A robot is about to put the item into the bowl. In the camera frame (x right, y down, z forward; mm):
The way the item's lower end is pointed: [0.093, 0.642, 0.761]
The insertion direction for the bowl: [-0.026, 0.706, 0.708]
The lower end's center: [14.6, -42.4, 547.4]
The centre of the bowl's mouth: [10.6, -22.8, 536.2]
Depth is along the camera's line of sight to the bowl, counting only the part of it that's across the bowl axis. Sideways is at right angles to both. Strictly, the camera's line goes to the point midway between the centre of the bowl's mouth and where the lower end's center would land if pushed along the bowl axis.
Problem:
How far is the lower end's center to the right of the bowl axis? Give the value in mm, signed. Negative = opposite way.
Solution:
2.7

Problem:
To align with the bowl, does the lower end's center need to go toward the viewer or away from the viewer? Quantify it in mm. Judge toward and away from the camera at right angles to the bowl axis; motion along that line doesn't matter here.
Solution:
toward, 22.0 mm

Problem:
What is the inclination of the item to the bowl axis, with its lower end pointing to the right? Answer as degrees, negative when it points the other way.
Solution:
7

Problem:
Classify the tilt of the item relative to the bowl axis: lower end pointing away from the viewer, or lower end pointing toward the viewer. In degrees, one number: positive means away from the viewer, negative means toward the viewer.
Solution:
5
